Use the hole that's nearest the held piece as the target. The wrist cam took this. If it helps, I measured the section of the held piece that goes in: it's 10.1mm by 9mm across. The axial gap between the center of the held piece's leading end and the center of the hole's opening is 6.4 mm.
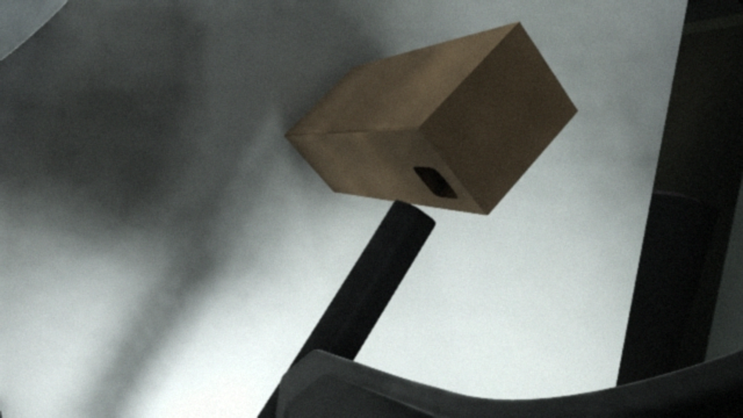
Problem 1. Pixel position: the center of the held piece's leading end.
(416, 210)

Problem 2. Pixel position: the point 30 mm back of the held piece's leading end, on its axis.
(350, 317)

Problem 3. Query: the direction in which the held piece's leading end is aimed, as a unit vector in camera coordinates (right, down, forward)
[0.53, -0.84, 0.09]

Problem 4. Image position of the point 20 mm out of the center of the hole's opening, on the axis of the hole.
(379, 243)

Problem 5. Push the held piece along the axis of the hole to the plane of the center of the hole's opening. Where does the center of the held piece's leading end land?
(433, 191)

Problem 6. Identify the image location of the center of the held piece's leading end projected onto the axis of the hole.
(417, 201)

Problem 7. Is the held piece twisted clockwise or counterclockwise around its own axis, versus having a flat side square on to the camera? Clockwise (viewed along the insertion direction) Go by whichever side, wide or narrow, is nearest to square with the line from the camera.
clockwise

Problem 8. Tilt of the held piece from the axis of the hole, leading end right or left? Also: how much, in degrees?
left, 10°

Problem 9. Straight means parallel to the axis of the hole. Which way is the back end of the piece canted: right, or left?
It's canted right.

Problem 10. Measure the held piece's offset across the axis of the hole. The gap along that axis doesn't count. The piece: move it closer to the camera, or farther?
Closer

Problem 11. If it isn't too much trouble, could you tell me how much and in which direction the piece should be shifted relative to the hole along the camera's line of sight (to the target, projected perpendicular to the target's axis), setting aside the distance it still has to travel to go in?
5.2 mm toward the camera

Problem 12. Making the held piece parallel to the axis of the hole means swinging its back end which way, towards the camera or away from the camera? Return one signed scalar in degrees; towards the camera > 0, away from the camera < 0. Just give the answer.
10

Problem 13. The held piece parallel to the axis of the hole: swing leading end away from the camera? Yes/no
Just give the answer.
yes
